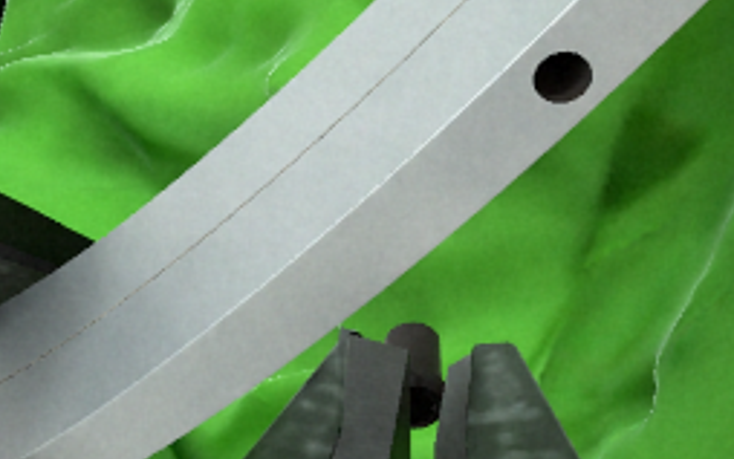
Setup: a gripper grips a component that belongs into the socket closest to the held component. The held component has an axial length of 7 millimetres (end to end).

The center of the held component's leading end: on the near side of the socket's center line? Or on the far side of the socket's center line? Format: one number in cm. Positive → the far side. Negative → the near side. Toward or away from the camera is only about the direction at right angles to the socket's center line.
1.28
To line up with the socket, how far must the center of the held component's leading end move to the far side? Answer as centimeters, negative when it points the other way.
-1.28
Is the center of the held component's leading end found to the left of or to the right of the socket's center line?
Left
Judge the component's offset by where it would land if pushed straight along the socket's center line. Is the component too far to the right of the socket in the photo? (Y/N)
N
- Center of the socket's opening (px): (562, 77)
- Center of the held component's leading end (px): (412, 343)
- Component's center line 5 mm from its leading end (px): (413, 388)
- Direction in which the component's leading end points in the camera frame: [-0.03, -0.62, 0.78]
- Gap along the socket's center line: 1.17 cm
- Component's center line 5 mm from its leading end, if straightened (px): (417, 388)
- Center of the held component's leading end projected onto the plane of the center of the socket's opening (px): (401, 248)
